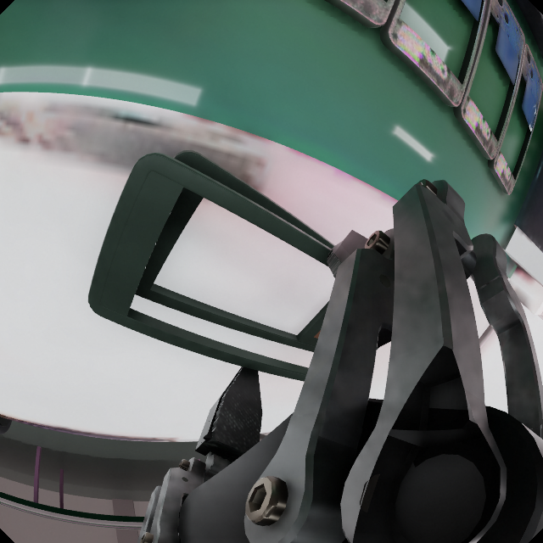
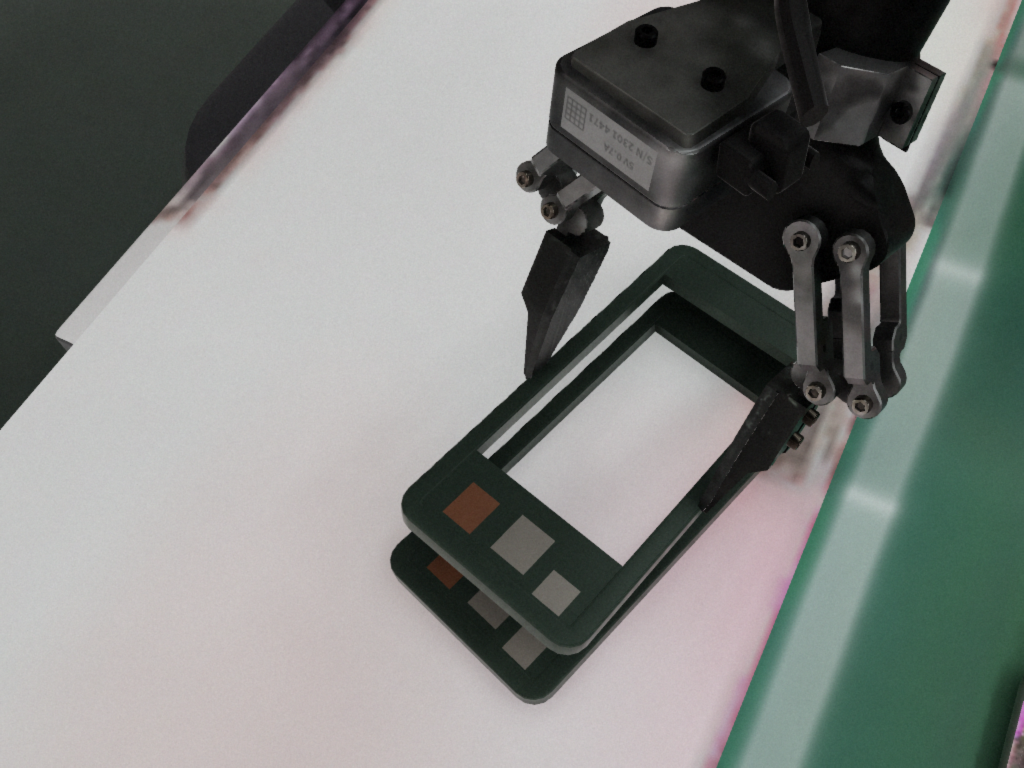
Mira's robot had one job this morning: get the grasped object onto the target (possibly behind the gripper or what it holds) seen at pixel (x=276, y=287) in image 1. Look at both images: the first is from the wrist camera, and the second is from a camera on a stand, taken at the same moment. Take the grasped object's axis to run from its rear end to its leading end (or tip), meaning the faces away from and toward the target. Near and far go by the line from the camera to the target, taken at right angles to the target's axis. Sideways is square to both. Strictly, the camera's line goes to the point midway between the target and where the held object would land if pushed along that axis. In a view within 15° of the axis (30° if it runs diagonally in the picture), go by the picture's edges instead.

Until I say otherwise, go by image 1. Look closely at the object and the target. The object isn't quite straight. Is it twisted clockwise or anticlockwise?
anticlockwise
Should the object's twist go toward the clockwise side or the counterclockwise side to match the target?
clockwise
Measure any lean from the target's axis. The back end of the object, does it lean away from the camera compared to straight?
No
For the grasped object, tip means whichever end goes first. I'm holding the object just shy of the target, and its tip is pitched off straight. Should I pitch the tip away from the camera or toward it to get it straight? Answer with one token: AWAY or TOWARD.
TOWARD
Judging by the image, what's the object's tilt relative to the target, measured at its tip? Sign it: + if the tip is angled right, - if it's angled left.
1.7°
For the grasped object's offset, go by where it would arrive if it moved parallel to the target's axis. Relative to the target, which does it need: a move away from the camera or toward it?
away
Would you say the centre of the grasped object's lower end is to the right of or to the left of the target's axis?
left
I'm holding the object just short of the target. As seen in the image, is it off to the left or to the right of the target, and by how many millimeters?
To the left, 6.1 mm
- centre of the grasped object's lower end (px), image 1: [272, 305]
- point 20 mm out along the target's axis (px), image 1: [289, 310]
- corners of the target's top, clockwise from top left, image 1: [182, 142], [387, 286], [321, 355], [108, 285]
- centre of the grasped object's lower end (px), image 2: [631, 427]
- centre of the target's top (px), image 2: [612, 472]
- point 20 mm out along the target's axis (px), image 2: [613, 447]
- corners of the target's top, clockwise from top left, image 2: [378, 559], [675, 281], [832, 390], [533, 712]
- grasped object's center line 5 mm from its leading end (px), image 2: [633, 419]
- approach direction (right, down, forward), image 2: [0.06, 0.51, 0.86]
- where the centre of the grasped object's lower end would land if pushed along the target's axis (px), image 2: [629, 452]
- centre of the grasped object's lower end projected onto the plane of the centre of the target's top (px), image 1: [261, 282]
